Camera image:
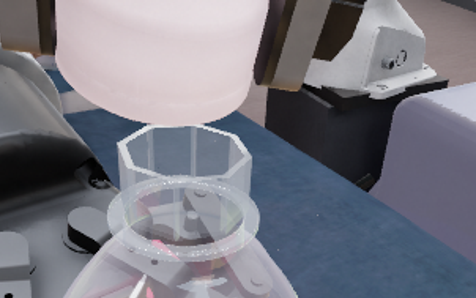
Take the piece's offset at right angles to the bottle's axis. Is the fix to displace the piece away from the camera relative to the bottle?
Yes
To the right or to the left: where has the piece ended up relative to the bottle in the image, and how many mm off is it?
To the left, 4.8 mm
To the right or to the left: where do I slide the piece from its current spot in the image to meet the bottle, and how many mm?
To the right, 4.8 mm
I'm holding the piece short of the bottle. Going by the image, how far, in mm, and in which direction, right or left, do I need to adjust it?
4.8 mm, right
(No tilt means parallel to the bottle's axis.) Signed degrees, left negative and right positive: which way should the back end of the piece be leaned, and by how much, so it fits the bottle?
-7°
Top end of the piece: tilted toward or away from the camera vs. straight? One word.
toward
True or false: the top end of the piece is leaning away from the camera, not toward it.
False
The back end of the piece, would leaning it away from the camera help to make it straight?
Yes
